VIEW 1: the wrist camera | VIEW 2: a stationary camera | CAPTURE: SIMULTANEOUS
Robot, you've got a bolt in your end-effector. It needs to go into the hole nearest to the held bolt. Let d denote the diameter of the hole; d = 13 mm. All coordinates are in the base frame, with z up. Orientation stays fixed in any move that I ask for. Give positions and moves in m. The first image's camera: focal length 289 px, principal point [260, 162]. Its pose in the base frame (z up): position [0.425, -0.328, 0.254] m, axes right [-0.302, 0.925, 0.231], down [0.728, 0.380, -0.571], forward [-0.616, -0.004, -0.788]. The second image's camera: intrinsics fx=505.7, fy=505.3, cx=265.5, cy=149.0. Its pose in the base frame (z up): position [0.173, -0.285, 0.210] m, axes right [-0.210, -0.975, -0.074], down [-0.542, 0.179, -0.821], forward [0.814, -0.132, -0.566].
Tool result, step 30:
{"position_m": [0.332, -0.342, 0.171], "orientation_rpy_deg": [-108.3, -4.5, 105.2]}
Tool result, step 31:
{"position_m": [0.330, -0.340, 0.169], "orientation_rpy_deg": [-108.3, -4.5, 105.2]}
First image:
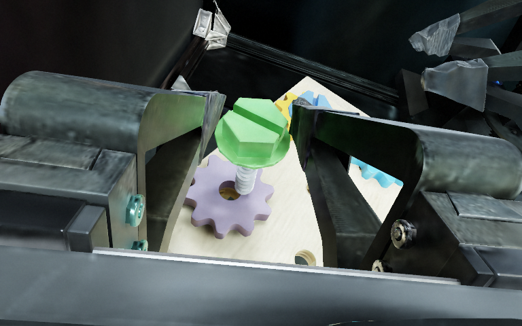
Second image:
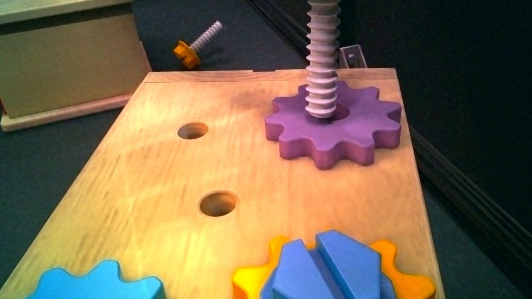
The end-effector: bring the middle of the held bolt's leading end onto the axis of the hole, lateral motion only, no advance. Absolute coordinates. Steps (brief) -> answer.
Now at [0.330, -0.340, 0.169]
Move by [0.004, -0.007, 0.000]
x: 0.330 + 0.004 = 0.334
y: -0.340 - 0.007 = -0.347
z: 0.169 + 0.000 = 0.169
Final answer: [0.334, -0.347, 0.169]
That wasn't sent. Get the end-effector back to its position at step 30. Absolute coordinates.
[0.332, -0.342, 0.171]
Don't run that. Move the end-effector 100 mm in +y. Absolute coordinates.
[0.330, -0.240, 0.169]
